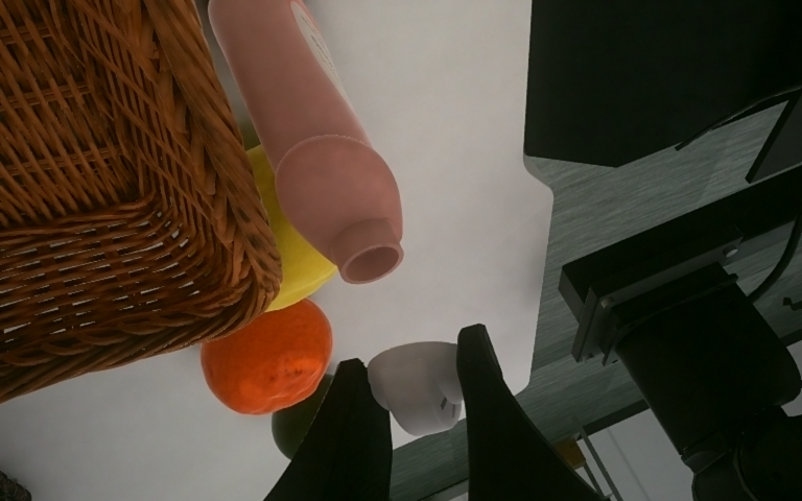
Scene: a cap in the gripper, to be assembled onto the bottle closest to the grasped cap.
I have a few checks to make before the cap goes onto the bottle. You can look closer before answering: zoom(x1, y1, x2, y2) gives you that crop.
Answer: zoom(300, 160, 620, 480)
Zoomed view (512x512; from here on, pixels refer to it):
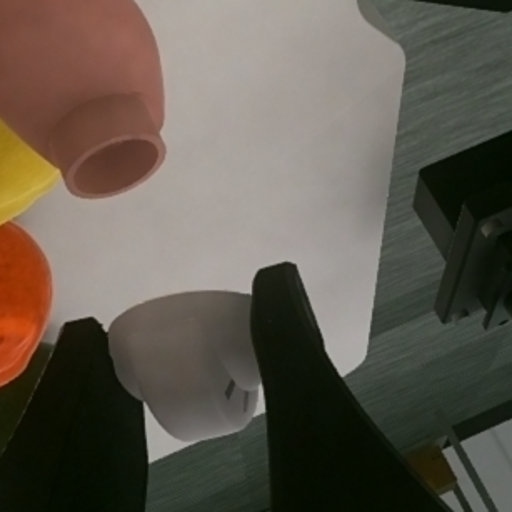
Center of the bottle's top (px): [116, 167]
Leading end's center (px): [190, 321]
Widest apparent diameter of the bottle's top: 109 px
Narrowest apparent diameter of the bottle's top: 54 px
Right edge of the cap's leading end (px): [273, 307]
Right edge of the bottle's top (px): [166, 145]
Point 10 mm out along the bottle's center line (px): [136, 213]
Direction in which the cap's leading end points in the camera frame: [-0.10, -0.85, 0.52]
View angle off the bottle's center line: 59.7°
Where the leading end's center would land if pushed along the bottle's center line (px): [130, 185]
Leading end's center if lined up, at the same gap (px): [178, 307]
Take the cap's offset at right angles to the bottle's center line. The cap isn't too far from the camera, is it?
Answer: Yes, it is.
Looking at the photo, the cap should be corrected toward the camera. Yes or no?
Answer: Yes
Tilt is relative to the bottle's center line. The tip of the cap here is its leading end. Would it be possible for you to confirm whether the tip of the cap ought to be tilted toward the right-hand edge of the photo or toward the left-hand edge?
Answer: It ought to be tilted toward the left-hand edge.
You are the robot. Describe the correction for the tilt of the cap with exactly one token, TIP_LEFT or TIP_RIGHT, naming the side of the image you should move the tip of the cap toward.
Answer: TIP_LEFT
